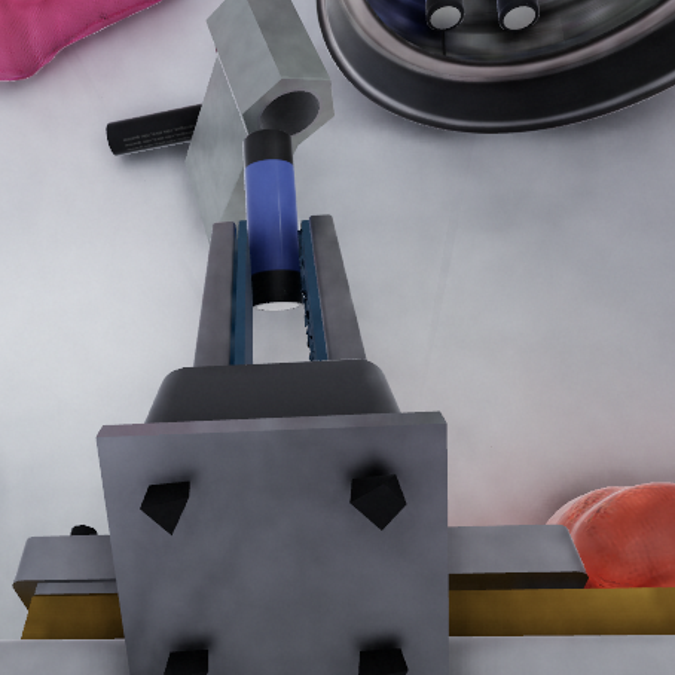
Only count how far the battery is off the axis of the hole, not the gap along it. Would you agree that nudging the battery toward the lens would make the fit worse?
No

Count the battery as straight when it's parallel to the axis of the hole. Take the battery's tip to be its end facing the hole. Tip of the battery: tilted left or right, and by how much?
Right by 17°

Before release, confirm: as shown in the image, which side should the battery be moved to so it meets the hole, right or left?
Right

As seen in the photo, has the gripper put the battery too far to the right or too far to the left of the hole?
It has put it too far to the left.

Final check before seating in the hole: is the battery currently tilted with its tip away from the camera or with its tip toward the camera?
It is tilted with its tip 11° toward the camera.
